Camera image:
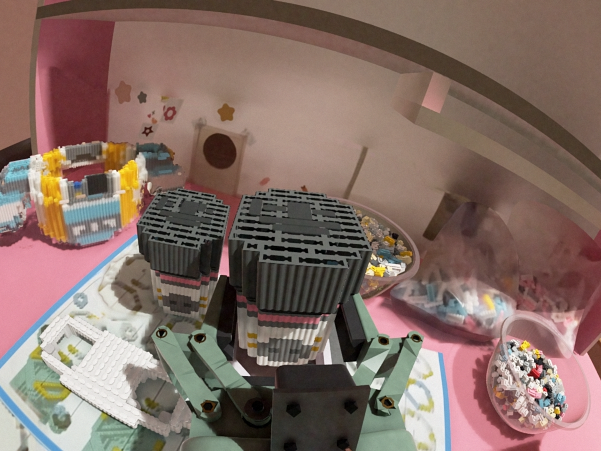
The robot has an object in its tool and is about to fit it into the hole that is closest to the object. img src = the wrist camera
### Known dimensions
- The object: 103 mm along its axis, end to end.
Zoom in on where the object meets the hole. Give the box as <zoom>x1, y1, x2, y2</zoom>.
<zoom>140, 150, 420, 430</zoom>
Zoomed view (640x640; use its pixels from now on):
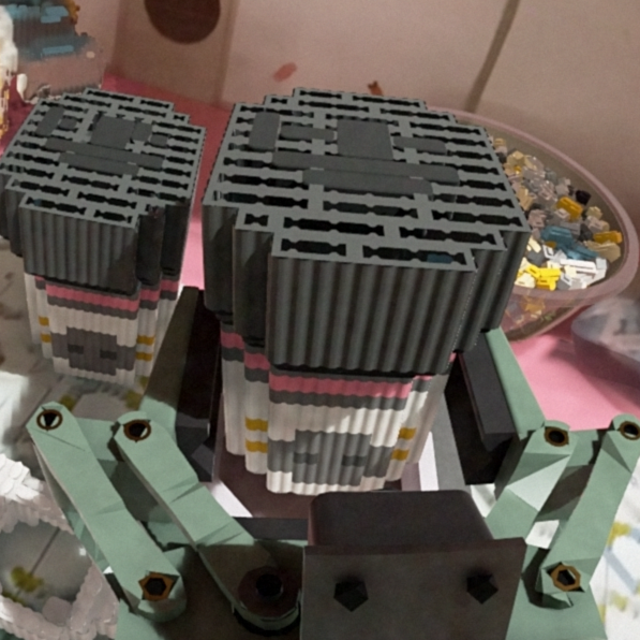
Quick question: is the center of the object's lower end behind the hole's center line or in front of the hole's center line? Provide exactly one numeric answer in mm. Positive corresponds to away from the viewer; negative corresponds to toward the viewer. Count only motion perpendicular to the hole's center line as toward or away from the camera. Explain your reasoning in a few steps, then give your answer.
Leading end at (323, 430), hole at (323, 457)
Gap along the axis ≈ 6.6 mm
Pushed straight in, it lands at (319, 442)
Its miss has a component of 12.7 px away from the viewer
Scale that way ≈ 2.44 px/mm
Offset = 12.7 / 2.44 = 5.2 mm
=> 5.2
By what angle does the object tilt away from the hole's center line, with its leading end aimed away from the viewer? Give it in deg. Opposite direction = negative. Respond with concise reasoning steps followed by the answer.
If it were straight, the object would be seen about 37° from end-on
It's seen about 39° from end-on
Its top leans 39 - 37 = 2° away from the viewer, so its leading end points toward the viewer
=> -2
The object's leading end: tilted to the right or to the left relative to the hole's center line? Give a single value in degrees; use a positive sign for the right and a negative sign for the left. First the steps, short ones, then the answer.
Leading end at (323, 430)
50 mm back along its center line: (339, 315)
If it were straight, that would be at (364, 326)
The difference has a component of 28.1 px to the left
At about 3.69 px/mm, that's 28.1 / 3.69 = 7.6 mm
Its top leans asin(7.6 / 50) = 9° that way, so its leading end points to the right
=> 9
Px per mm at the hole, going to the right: 3.1
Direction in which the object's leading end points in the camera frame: [-0.13, 0.88, 0.47]
